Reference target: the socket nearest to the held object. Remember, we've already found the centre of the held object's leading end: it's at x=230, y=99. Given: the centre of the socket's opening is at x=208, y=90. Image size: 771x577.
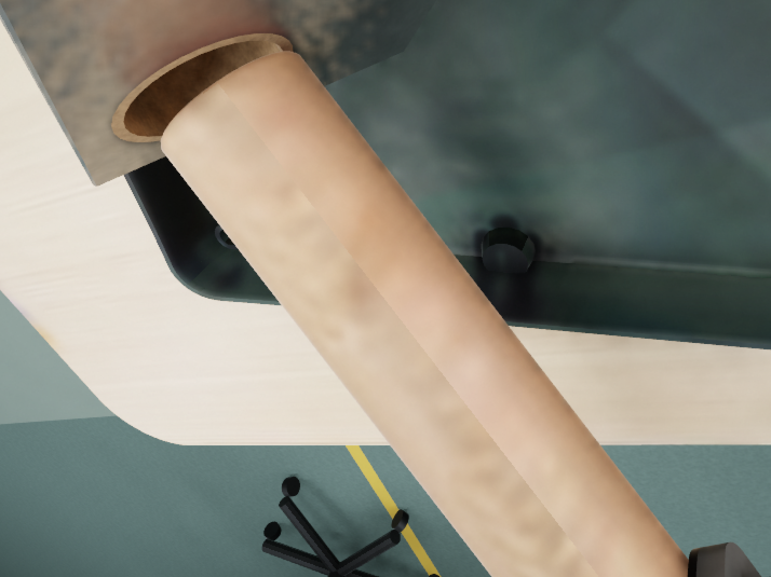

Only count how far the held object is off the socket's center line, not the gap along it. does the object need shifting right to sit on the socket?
no
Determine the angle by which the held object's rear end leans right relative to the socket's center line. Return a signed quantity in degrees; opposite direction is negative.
+7
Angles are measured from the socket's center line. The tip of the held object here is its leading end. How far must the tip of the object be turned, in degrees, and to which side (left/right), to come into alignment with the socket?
7 degrees, right
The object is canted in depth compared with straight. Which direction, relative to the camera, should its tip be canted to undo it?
Away from the camera
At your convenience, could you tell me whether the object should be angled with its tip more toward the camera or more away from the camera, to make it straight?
Away
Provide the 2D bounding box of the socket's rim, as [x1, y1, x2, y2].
[123, 40, 283, 136]
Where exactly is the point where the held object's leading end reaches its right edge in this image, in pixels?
x=297, y=54
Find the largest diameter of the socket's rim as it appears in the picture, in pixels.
174 px
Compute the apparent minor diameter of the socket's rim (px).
64 px
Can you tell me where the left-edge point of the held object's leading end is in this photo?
x=159, y=146
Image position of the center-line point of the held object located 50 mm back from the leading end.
x=406, y=325
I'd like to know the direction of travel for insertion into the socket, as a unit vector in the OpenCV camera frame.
[-0.53, -0.84, 0.10]
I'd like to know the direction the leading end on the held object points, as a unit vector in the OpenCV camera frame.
[-0.61, -0.79, -0.01]
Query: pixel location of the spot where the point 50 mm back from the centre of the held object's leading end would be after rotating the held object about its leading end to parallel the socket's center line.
x=381, y=349
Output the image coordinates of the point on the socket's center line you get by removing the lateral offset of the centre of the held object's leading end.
x=218, y=106
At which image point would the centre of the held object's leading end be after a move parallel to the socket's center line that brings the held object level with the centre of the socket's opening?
x=221, y=83
